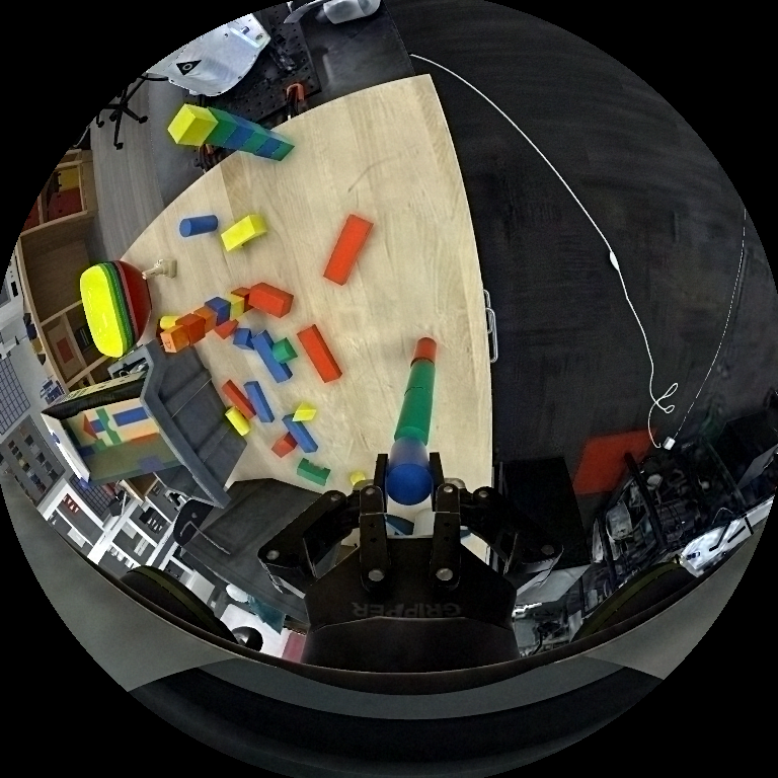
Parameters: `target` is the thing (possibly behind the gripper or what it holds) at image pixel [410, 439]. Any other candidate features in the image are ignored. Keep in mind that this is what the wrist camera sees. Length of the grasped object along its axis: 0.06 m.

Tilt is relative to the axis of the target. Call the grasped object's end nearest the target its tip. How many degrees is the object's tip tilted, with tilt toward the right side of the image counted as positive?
-4°

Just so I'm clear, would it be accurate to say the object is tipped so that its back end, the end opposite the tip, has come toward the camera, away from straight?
Yes
